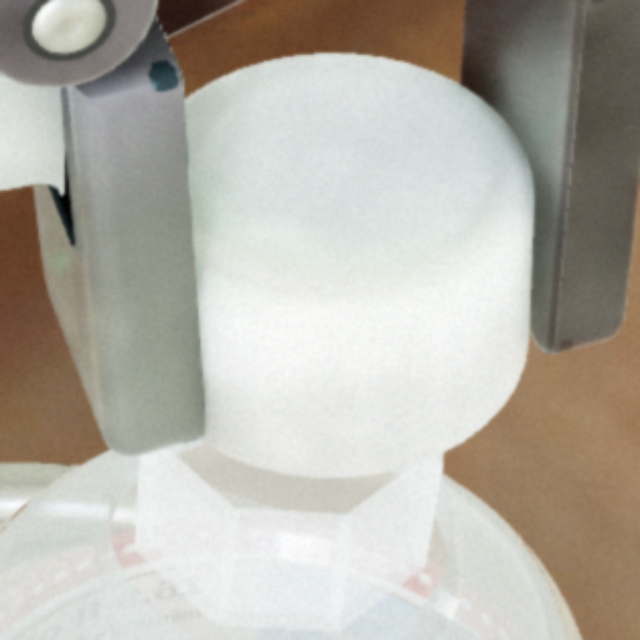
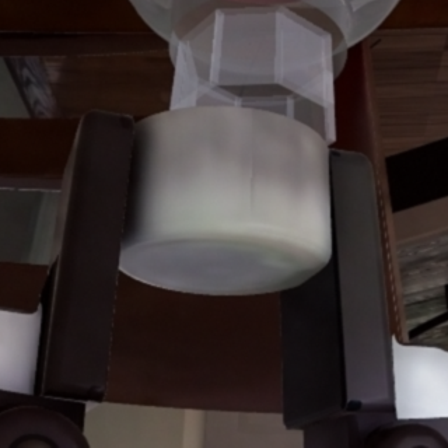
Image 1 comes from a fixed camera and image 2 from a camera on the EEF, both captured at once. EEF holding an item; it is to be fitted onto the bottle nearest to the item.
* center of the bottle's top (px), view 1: (295, 407)
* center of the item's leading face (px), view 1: (334, 333)
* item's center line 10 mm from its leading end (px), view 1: (334, 239)
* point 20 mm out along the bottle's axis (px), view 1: (315, 227)
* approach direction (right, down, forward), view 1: [-0.14, 0.72, 0.68]
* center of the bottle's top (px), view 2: (254, 126)
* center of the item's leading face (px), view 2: (222, 157)
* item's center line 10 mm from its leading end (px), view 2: (220, 222)
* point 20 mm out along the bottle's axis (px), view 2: (248, 253)
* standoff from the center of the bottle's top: 5 mm
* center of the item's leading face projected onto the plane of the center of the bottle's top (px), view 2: (224, 130)
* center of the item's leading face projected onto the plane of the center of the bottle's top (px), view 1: (329, 373)
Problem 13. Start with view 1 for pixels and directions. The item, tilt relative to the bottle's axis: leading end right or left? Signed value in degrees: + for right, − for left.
5
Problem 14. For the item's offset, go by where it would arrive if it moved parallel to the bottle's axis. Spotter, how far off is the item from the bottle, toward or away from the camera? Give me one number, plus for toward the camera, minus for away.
-4 mm
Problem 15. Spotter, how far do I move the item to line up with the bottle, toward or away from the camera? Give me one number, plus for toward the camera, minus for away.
+4 mm
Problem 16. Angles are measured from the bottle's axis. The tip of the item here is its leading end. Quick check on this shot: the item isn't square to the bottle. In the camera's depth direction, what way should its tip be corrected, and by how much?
Away from the camera, 3°
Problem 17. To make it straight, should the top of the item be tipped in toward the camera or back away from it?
It should be tipped 3 degrees in toward the camera.
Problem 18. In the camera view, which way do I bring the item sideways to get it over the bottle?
To the left
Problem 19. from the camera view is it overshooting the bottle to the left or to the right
to the right
